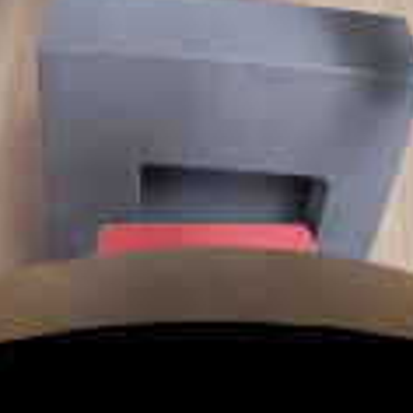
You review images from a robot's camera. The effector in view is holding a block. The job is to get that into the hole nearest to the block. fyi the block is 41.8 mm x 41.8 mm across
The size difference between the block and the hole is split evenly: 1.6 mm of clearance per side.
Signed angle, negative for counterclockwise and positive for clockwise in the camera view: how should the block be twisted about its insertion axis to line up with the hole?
4°
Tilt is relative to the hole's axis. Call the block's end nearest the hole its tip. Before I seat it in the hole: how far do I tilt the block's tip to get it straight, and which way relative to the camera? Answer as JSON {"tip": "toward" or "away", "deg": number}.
{"tip": "away", "deg": 4}
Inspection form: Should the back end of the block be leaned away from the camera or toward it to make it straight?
The back end should be leaned 4° toward the camera.
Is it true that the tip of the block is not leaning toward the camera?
No
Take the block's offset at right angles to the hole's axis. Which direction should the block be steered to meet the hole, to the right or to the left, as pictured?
It should be steered to the right.
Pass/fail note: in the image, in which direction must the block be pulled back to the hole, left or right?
Right
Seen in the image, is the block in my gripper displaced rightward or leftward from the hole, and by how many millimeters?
Leftward, 5 mm
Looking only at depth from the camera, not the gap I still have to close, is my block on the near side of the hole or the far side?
It's on the near side.
